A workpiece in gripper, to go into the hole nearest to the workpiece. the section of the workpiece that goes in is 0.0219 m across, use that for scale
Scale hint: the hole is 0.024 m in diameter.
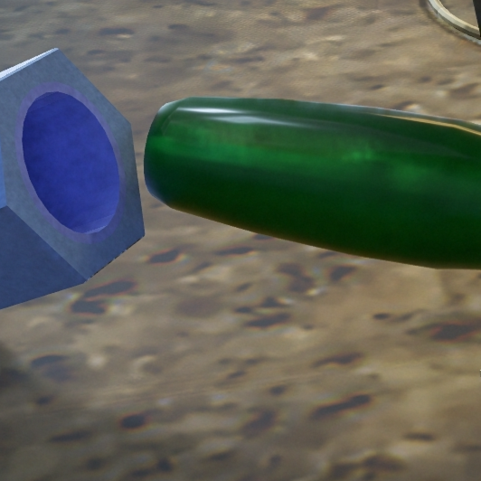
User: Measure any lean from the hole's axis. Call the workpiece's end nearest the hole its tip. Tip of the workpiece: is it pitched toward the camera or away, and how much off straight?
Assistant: Toward, 7.2°
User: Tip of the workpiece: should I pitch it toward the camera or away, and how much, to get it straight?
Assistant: Away, 7.2°
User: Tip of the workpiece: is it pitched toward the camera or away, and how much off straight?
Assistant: Toward, 7.2°
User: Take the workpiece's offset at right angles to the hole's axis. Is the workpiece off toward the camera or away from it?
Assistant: away
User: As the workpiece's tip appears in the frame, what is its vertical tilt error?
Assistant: Tip tilted up
